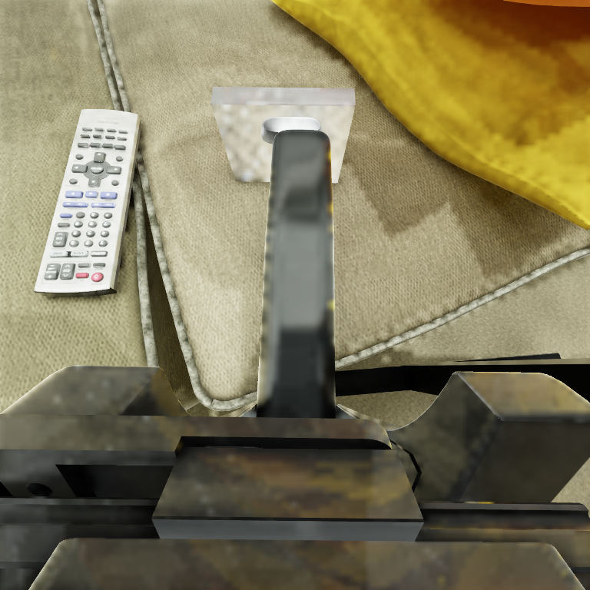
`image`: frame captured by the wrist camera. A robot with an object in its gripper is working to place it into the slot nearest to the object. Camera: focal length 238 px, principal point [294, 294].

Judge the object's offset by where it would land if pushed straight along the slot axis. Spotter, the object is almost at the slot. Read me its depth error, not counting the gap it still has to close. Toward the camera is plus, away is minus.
-2.0 mm
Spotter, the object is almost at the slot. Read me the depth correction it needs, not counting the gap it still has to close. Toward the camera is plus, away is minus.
+2.0 mm
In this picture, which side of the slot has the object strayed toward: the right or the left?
It has strayed toward the right.
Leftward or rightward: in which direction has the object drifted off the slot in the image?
Rightward
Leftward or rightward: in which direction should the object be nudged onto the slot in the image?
Leftward
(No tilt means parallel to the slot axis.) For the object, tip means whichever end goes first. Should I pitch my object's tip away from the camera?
Yes.
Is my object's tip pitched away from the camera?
No.
